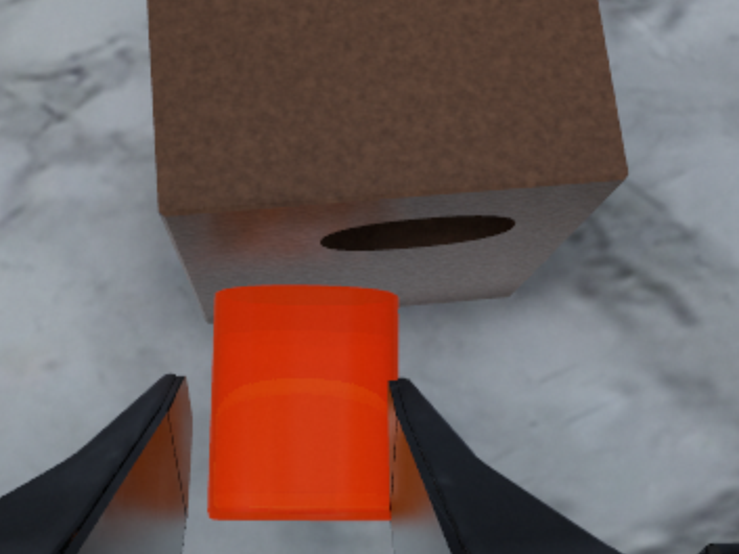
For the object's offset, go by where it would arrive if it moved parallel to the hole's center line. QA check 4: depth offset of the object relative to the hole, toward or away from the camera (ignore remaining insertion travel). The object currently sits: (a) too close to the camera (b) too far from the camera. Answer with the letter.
b
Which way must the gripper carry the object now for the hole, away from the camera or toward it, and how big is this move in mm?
Toward the camera, 3.1 mm.
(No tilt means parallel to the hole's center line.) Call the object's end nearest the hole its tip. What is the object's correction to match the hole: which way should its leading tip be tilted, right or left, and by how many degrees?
Left, 6.1 degrees
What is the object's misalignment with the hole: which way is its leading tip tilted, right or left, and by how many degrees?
Right, 6.1 degrees
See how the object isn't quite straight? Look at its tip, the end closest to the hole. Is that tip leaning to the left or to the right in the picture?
Right
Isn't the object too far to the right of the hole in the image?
No
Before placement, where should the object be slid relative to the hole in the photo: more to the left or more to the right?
It should be slid more to the right.
